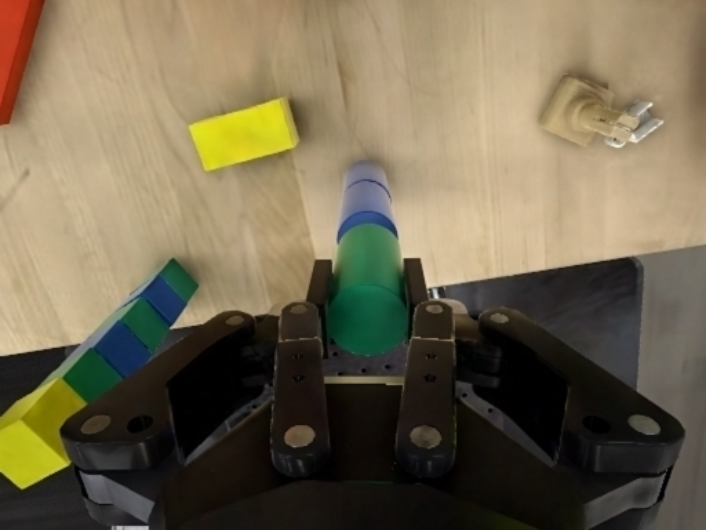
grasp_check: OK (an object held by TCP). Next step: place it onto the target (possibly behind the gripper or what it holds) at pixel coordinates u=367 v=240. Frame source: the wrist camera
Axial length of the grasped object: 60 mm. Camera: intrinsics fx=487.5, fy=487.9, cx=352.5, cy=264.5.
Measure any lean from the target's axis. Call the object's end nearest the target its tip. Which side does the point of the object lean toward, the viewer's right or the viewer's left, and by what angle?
The viewer's right, 2°
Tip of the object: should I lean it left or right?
Left.
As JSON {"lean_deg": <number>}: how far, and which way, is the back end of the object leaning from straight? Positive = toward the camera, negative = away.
{"lean_deg": -2}
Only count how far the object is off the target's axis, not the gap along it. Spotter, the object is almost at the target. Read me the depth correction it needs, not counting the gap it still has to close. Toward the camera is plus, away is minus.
+2.4 mm
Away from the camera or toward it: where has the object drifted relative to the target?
Away from it
